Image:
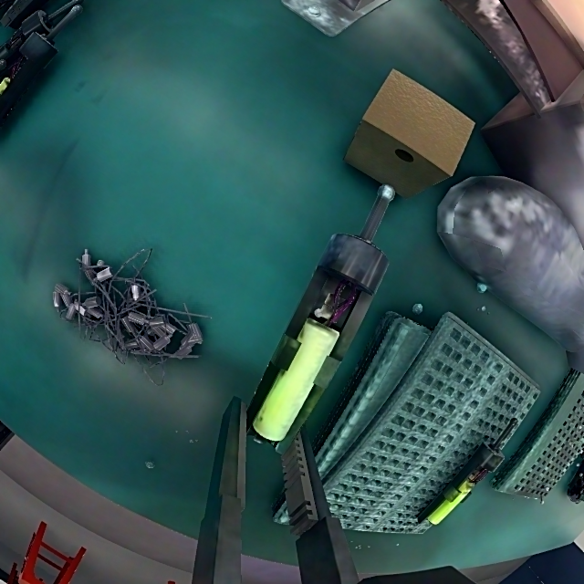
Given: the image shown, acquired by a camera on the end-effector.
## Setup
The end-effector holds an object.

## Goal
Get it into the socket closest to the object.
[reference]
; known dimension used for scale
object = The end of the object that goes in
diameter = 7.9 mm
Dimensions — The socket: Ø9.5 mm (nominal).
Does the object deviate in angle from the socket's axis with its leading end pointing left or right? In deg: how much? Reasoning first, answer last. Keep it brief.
Leading end at [389, 186]
50 mm back along its center line: [342, 286]
If it were straight, that would be at [334, 283]
The difference has a component of 8.1 px right
At about 2.38 px/mm, that's 8.1 / 2.38 = 3.4 mm
Its back end leans asin(3.4 / 50) = 4° that way, so its leading end points left
Final answer: 4° left

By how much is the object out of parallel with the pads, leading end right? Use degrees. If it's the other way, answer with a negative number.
0

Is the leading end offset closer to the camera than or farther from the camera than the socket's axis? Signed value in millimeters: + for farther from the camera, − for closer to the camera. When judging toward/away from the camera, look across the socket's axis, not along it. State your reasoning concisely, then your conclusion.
Leading end at [389, 186], socket at [404, 155]
Gap along the axis ≈ 15.2 mm
Pushed straight in, it lands at [403, 160]
Its miss has a component of 4.5 px farther from the camera
Scale that way ≈ 0.94 px/mm
Offset = 4.5 / 0.94 = 4.8 mm
Final answer: 4.8

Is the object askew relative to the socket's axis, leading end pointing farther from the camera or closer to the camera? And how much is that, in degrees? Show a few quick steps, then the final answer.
If it were straight, the object would be seen about 70° from end-on
It's seen about 61° from end-on
Its back end leans 70 - 61 = 9° closer to the camera, so its leading end points farther from the camera
Final answer: 9° farther
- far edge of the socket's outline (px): [402, 159]
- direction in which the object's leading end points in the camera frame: [0.45, -0.89, 0.04]
